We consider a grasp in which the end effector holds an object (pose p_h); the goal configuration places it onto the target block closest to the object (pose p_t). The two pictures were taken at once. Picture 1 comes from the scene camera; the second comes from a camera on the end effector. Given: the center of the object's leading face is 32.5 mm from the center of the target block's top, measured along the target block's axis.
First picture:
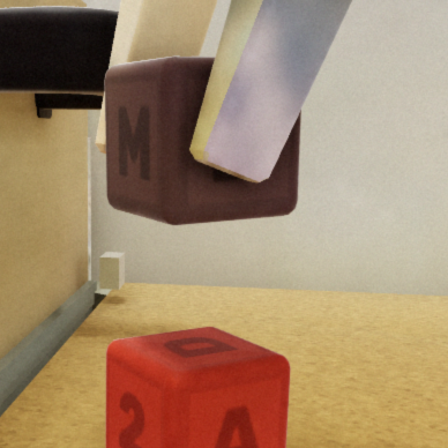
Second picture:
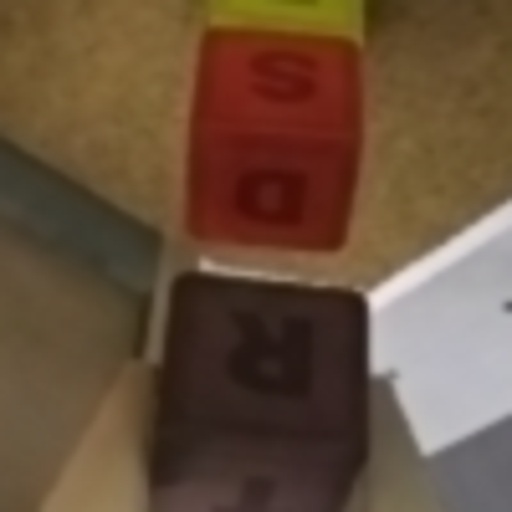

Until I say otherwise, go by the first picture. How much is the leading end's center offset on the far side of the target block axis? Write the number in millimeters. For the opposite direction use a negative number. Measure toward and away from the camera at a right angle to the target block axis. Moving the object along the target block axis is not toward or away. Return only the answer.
0.1
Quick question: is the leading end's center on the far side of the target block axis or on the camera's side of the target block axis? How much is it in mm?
0.1 mm to the far side
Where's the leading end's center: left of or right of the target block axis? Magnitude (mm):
0.3 mm left
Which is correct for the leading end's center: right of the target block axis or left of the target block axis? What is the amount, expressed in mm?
0.3 mm left
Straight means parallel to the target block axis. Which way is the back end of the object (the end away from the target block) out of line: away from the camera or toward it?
Toward it
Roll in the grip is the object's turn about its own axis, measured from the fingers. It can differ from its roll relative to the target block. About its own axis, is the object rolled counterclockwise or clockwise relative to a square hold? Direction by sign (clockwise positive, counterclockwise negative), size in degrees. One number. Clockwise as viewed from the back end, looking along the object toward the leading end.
5
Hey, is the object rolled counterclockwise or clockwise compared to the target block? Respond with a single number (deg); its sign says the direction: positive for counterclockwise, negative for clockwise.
-3
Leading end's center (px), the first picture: (198, 213)
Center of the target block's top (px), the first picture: (195, 346)
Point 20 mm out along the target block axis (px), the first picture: (198, 265)
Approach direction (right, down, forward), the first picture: [-0.01, 0.98, 0.20]
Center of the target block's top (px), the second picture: (270, 198)
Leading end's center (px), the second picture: (260, 329)
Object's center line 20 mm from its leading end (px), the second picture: (254, 424)
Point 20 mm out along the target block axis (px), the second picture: (265, 275)
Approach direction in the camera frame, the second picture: [0.13, -0.74, 0.66]
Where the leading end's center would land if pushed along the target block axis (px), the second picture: (269, 199)
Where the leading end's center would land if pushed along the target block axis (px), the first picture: (194, 346)
